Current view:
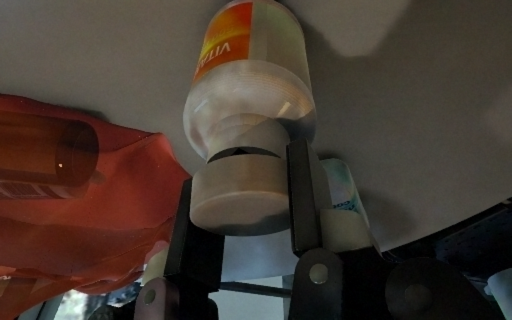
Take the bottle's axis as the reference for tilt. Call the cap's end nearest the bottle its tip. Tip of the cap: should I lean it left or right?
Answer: Right.
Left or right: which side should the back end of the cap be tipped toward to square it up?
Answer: Left
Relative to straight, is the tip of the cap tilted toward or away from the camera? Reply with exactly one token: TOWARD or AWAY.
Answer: TOWARD
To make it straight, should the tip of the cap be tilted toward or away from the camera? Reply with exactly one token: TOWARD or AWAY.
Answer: AWAY
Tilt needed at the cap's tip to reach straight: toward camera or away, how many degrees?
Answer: Away, 7°
